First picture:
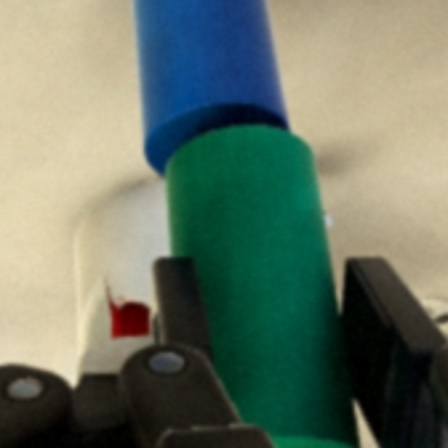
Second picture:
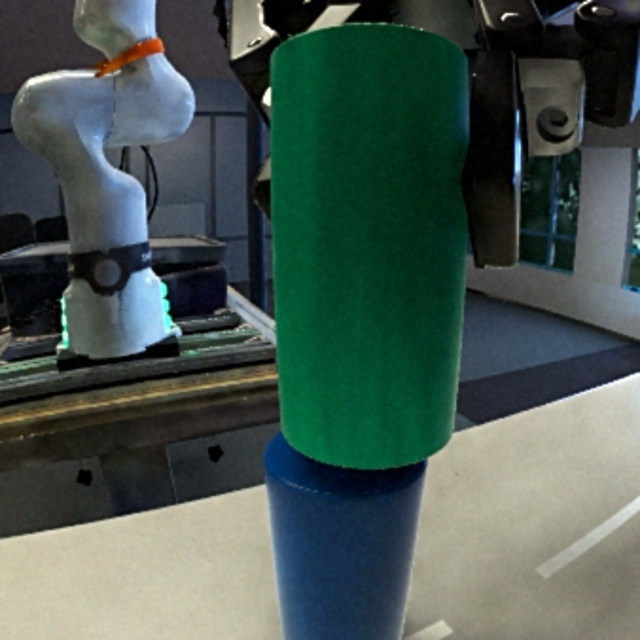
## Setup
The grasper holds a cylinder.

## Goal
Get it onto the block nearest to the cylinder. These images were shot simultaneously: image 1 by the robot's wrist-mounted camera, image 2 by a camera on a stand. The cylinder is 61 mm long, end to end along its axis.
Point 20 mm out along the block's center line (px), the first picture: (228, 233)
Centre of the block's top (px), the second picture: (345, 448)
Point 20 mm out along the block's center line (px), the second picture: (348, 341)
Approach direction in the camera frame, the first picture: [-0.05, -0.88, 0.47]
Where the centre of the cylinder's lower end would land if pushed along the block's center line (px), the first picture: (236, 146)
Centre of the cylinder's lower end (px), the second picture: (367, 425)

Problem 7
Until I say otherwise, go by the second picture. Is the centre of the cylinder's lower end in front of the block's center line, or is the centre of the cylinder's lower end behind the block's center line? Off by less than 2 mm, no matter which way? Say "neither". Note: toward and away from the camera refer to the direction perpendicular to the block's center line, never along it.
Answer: neither
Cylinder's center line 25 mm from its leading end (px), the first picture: (251, 279)

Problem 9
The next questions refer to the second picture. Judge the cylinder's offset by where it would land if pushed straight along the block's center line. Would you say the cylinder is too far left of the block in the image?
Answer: No

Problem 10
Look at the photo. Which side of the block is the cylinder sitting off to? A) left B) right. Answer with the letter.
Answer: B
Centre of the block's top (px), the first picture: (217, 148)
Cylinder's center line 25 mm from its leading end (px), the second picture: (369, 280)
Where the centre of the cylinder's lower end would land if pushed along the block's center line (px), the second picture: (366, 452)
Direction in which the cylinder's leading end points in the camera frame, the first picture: [-0.03, -0.88, 0.48]

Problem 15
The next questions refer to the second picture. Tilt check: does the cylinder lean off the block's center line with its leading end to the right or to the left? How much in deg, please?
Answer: 1 deg right
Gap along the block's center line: 5 mm
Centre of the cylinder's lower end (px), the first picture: (239, 167)
